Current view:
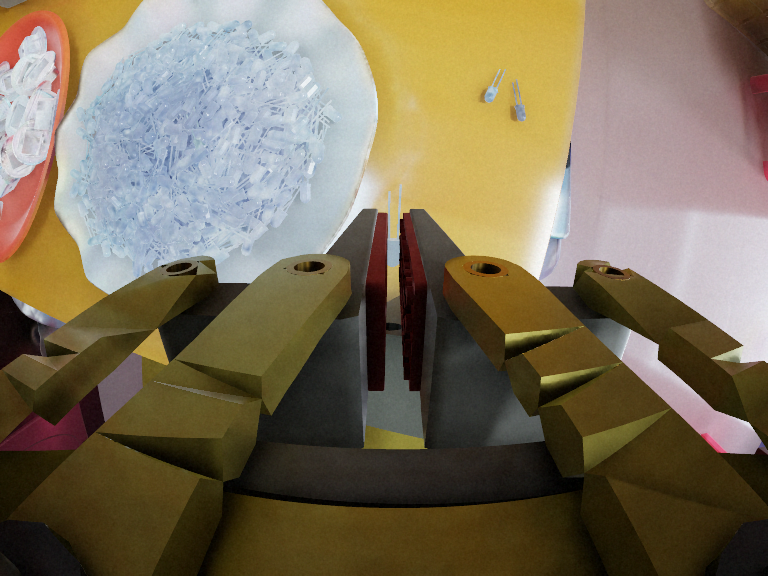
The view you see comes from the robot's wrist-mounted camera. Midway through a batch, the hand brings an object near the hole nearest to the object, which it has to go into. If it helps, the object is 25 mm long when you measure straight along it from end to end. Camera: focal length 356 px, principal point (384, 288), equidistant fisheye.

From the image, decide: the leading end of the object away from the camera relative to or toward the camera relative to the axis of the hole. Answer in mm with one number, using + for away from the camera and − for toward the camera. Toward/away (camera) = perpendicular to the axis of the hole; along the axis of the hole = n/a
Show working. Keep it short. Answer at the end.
Leading end at (392, 266), hole at (389, 326)
Gap along the axis ≈ 21.1 mm
Pushed straight in, it lands at (390, 332)
Its miss has a component of 5.8 px toward the camera
Scale that way ≈ 0.91 px/mm
Offset = 5.8 / 0.91 = 6.4 mm
Answer: -6.4
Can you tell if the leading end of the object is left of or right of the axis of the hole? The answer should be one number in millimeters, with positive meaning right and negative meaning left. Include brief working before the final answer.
Leading end at (392, 266), hole at (389, 326)
Gap along the axis ≈ 21.1 mm
Pushed straight in, it lands at (390, 332)
Its miss has a component of 1.1 px right
Scale that way ≈ 3.04 px/mm
Offset = 1.1 / 3.04 = 0.4 mm
Answer: +0.4
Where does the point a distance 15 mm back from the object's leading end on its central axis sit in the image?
(394, 218)
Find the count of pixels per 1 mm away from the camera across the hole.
0.9
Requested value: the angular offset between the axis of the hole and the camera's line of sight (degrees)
73
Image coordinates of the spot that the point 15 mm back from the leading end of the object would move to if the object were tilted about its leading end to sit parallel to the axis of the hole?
(393, 217)
